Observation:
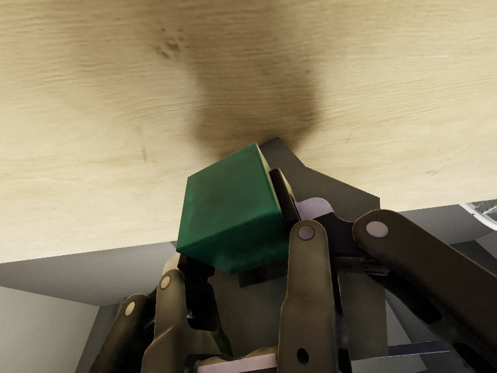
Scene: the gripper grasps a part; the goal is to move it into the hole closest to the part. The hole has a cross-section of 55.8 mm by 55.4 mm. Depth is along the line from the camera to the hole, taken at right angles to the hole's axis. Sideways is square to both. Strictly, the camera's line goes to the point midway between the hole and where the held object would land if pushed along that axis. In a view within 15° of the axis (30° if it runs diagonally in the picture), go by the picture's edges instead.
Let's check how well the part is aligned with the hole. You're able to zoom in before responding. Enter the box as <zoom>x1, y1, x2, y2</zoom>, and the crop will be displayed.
<zoom>190, 130, 390, 330</zoom>
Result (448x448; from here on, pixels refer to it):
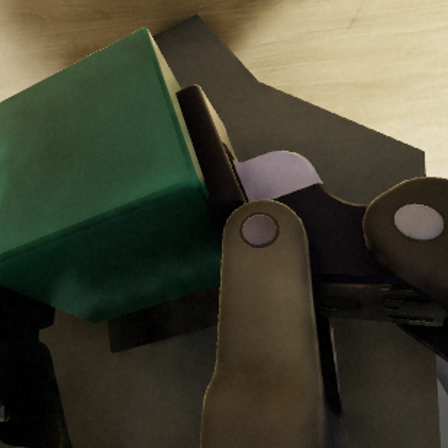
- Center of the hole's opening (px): [175, 238]
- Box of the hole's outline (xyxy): [96, 142, 295, 355]
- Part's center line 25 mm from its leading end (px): [119, 184]
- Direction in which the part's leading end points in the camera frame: [0.45, 0.57, 0.69]
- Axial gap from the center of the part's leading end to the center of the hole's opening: 9.2 mm
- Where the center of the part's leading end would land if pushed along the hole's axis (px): [166, 231]
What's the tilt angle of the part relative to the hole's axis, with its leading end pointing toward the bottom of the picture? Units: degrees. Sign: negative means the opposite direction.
0
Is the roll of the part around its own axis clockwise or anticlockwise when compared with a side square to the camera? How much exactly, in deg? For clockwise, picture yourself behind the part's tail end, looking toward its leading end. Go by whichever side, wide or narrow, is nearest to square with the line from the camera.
29° clockwise
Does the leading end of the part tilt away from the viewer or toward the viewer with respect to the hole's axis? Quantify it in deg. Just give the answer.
0°
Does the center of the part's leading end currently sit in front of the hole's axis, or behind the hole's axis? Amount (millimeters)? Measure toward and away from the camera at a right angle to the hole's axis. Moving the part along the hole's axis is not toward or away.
4.3 mm behind
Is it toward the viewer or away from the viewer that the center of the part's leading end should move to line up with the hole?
Toward
